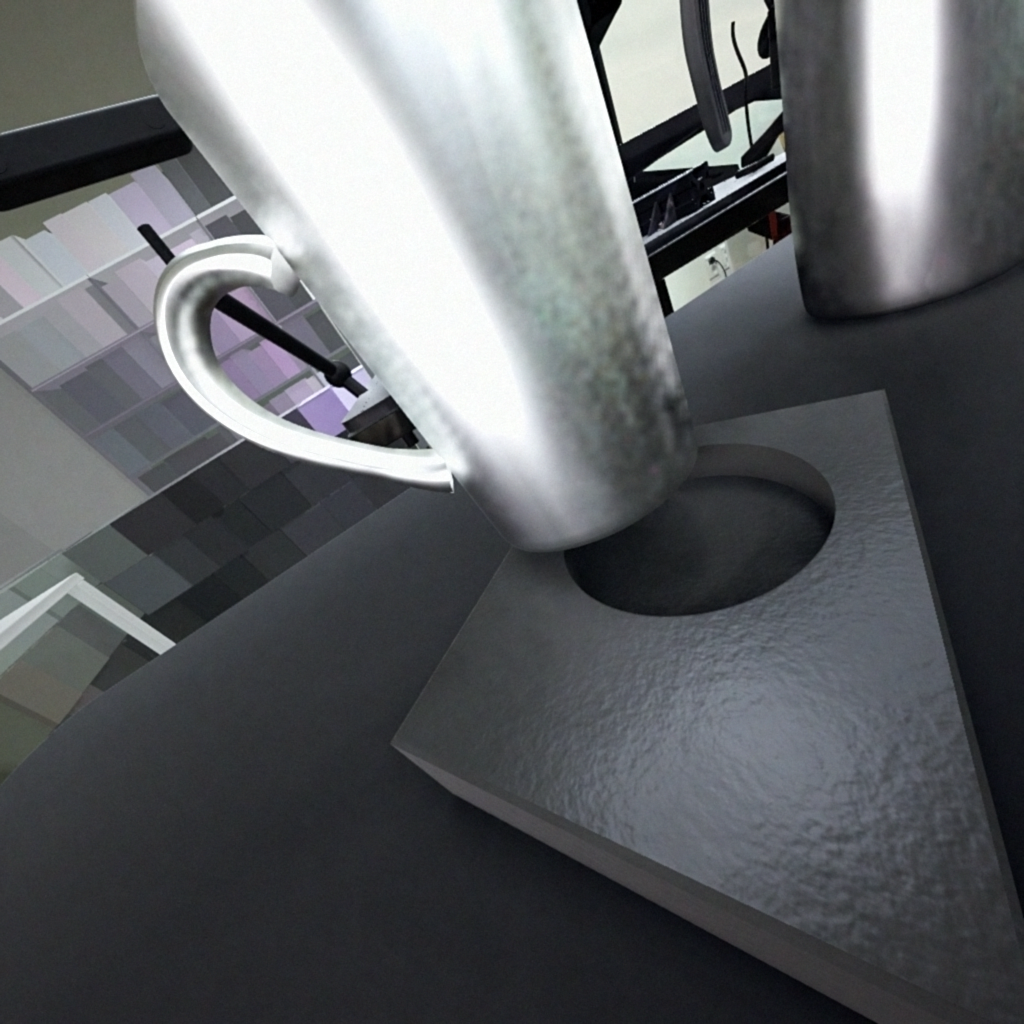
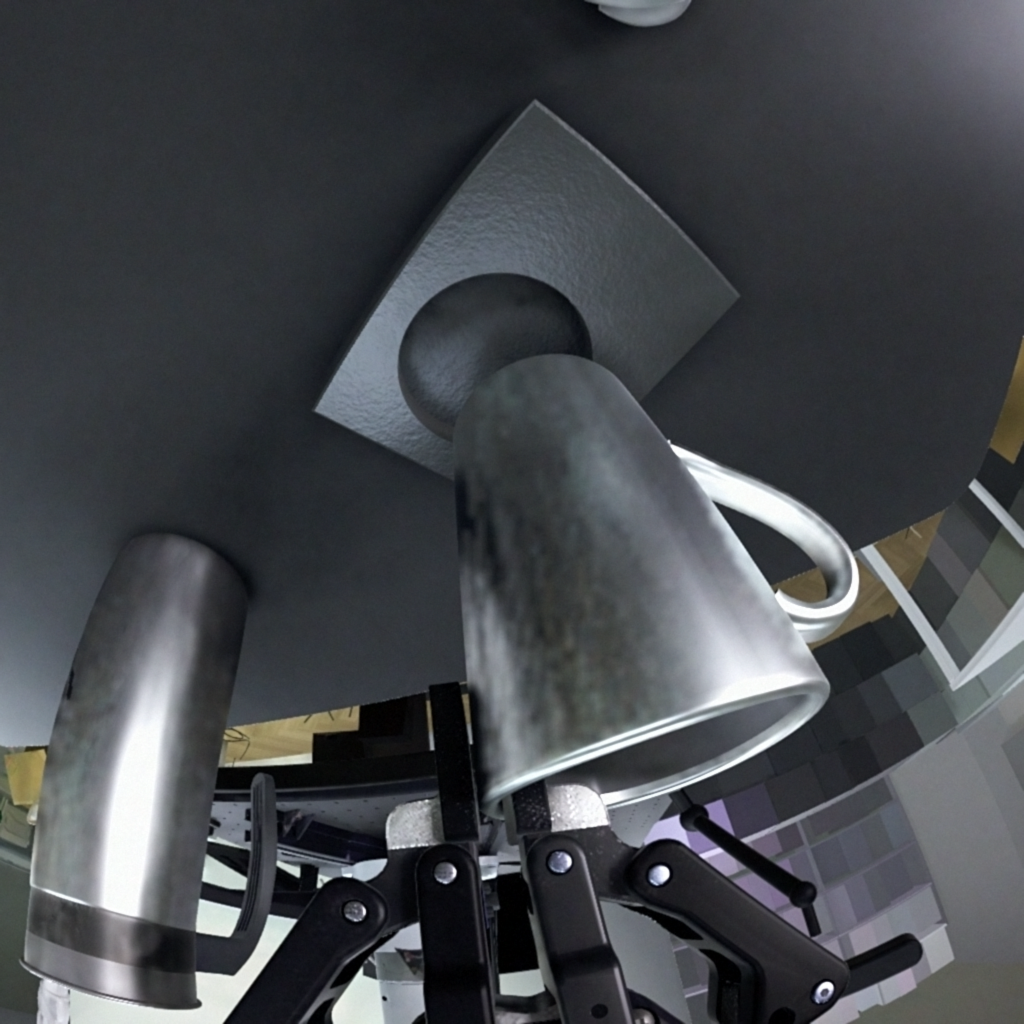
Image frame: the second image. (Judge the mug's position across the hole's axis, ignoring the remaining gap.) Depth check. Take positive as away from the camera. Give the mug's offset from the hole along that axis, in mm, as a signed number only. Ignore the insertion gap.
+27.4

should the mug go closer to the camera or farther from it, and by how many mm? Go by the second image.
closer to the camera, 27.4 mm

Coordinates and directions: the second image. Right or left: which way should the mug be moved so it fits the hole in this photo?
left

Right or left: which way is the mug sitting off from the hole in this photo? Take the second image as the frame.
right

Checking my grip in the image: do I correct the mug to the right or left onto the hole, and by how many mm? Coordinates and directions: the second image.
Left, 8.1 mm

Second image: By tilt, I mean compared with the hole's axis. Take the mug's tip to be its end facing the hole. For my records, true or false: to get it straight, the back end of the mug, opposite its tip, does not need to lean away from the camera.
True

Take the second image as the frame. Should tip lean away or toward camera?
away

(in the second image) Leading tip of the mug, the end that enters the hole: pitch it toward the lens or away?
Away
